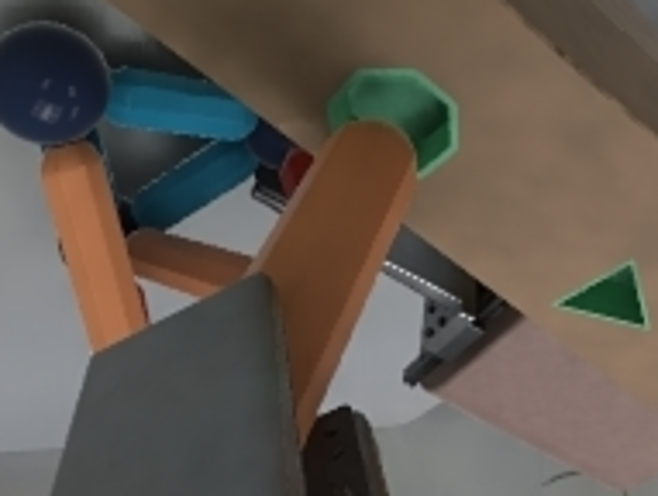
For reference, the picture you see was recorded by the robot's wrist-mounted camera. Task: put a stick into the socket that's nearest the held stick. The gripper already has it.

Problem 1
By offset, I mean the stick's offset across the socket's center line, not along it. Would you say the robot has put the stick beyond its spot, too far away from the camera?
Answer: Yes
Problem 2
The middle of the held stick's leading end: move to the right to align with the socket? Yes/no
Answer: Yes
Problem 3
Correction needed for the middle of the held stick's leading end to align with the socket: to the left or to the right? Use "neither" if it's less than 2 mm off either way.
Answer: neither
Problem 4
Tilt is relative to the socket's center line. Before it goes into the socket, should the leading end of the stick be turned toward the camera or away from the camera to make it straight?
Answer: away
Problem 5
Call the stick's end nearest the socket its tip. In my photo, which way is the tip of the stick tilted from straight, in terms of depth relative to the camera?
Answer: Toward the camera
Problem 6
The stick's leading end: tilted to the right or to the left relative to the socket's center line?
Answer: Right
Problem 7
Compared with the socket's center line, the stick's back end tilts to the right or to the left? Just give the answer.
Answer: Left
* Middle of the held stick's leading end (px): (382, 142)
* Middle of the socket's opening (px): (392, 126)
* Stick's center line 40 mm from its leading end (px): (299, 300)
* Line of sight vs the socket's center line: 35°
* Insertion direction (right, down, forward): [0.23, -0.62, 0.75]
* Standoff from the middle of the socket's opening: 2.7 mm
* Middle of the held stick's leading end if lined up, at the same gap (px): (390, 134)
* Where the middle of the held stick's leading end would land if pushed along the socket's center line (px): (384, 134)
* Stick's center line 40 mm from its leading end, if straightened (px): (336, 298)
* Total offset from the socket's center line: 2.5 mm
